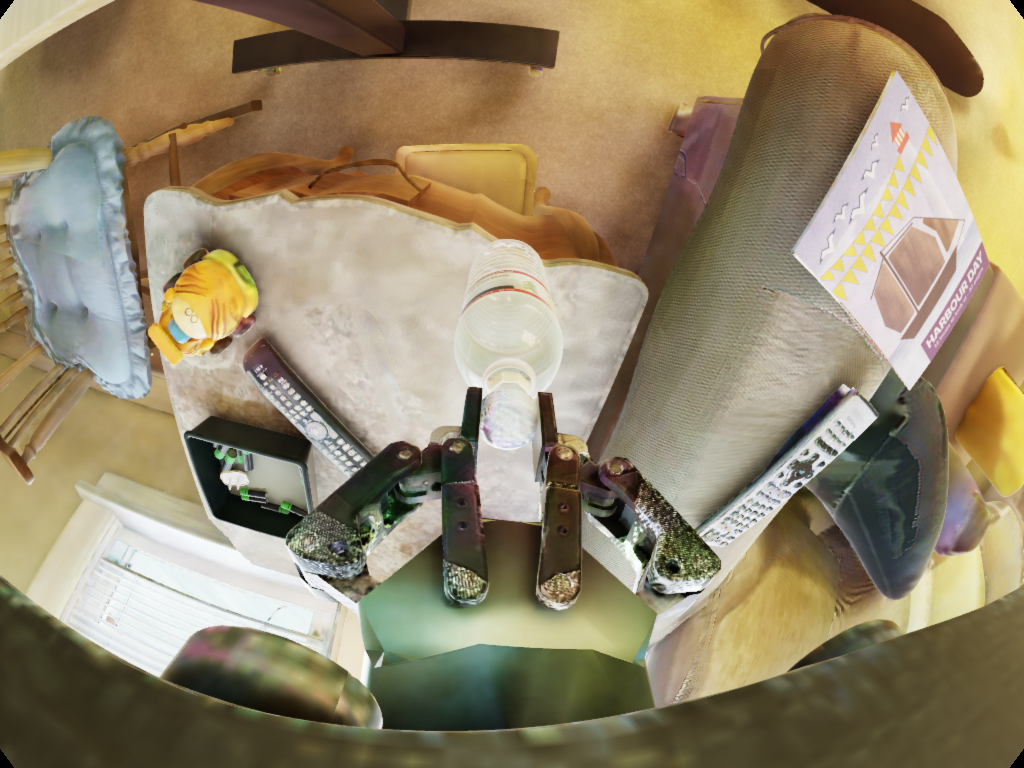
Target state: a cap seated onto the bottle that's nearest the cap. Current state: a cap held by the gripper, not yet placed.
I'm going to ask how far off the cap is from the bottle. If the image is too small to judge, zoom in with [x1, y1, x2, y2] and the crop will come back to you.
[440, 350, 560, 470]
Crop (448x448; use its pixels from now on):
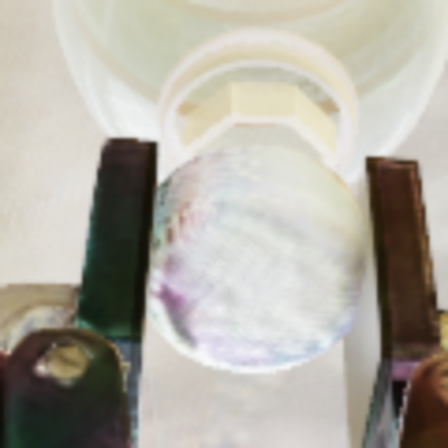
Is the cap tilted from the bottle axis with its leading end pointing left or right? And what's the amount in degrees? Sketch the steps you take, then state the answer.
Leading end at (253, 236)
10 mm back along its center line: (253, 288)
If it were straight, that would be at (253, 289)
The difference has a component of 0.2 px left
At about 8.75 px/mm, that's 0.2 / 8.75 = 0.0 mm
Its tail end leans asin(0.0 / 10) = 0° that way
=> 0 deg
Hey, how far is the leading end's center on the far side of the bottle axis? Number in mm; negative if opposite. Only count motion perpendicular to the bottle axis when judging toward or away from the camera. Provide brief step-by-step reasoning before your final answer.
Leading end at (253, 236), bottle at (258, 178)
Gap along the axis ≈ 19.9 mm
Pushed straight on, it lands at (252, 142)
Its miss has a component of 37.0 px to the near side
Scale that way ≈ 6.28 px/mm
Offset = 37.0 / 6.28 = 5.9 mm
=> -5.9
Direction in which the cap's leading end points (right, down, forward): [-0.01, -0.55, 0.84]
